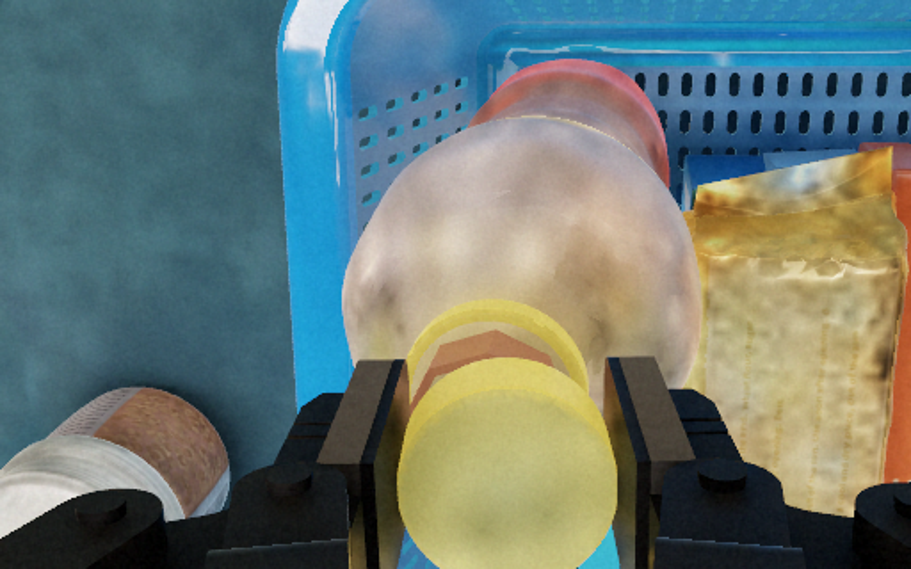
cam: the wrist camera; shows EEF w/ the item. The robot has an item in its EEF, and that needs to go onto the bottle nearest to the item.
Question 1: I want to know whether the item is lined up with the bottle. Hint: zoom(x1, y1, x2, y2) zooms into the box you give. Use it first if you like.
zoom(260, 139, 690, 569)
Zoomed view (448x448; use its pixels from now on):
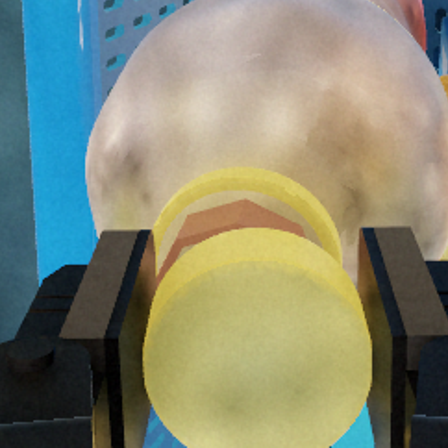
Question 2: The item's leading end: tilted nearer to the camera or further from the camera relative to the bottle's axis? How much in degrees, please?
further, 4°
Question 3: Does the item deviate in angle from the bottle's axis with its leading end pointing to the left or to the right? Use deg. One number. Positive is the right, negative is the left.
-6
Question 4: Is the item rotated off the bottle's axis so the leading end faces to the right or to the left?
left
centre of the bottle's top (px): [232, 301]
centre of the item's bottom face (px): [256, 325]
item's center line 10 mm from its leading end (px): [257, 357]
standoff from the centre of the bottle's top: 5.7 mm
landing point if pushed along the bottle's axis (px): [260, 307]
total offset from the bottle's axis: 4.2 mm
